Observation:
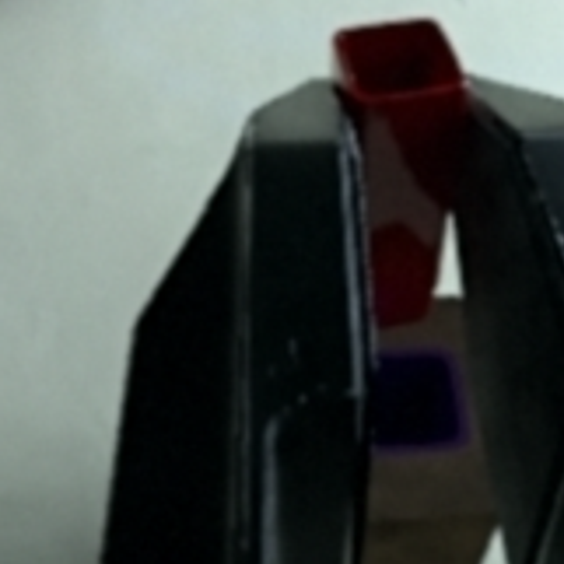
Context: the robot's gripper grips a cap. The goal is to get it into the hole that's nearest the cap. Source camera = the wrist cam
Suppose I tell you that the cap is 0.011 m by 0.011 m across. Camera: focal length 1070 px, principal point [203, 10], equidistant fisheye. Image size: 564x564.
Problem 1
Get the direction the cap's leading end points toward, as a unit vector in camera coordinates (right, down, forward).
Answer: [0.06, 0.80, 0.60]

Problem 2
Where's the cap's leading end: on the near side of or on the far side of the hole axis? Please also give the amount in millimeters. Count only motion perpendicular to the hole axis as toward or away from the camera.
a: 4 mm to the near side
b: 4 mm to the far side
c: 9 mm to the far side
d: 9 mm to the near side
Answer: c

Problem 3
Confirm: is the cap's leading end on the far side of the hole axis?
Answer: Yes

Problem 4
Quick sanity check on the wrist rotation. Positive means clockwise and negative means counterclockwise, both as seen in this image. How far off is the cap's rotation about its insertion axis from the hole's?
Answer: -7°

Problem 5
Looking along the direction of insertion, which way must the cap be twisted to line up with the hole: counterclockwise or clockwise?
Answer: clockwise

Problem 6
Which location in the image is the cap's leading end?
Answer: [379, 296]

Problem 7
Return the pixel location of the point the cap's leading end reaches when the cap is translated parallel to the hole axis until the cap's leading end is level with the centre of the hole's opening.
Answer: [373, 333]

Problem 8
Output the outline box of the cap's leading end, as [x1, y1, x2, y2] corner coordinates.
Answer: [326, 255, 434, 339]

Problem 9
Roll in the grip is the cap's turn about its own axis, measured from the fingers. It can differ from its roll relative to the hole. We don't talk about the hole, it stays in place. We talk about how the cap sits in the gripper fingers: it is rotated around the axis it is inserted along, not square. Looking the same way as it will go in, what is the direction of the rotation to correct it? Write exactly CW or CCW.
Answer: CW

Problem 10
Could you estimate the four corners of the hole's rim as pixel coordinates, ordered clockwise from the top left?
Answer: [340, 358], [447, 353], [463, 442], [349, 448]

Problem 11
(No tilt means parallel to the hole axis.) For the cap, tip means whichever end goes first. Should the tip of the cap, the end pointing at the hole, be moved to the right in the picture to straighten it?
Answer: No

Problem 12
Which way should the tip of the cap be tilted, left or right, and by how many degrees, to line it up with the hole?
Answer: Left, 2 degrees

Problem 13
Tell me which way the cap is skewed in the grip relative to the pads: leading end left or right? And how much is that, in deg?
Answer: 0°

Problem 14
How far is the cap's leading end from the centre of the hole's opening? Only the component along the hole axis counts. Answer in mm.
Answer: 7 mm

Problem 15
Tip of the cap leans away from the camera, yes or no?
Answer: Yes

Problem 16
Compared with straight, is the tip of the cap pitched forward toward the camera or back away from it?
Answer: The tip is pitched back away from the camera.

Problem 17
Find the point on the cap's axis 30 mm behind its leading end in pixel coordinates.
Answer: [395, 98]

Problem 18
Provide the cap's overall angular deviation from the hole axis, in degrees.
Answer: 4°
